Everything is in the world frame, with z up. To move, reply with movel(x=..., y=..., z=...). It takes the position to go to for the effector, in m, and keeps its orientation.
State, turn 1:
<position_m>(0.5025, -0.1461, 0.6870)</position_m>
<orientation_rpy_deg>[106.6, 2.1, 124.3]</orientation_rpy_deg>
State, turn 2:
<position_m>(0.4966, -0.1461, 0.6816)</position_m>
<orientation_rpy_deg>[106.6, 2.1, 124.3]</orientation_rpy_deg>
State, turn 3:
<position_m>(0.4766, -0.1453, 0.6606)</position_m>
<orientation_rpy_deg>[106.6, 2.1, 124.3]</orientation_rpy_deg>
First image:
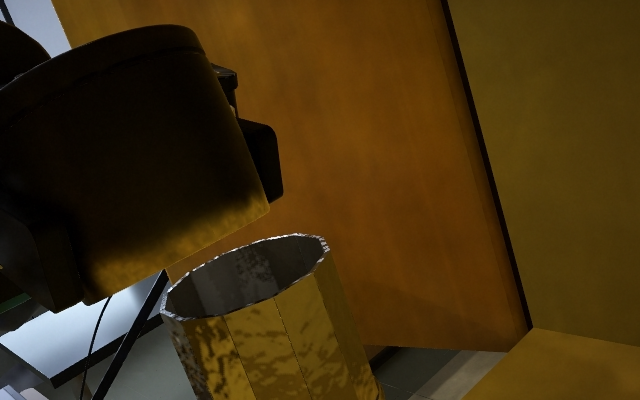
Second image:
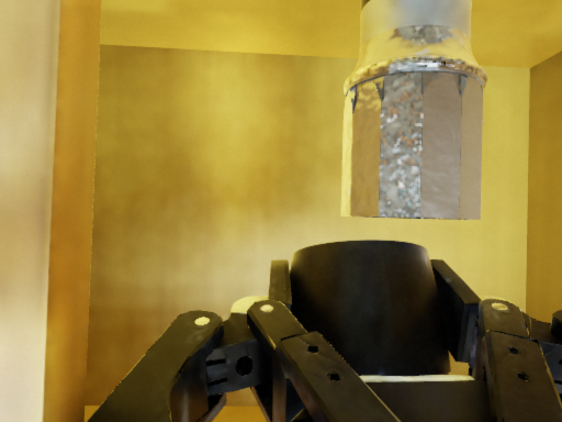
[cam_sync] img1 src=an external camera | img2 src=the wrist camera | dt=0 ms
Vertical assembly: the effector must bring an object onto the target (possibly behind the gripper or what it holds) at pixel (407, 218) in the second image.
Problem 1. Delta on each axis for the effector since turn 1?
(-0.0259, 0.0008, -0.0264)
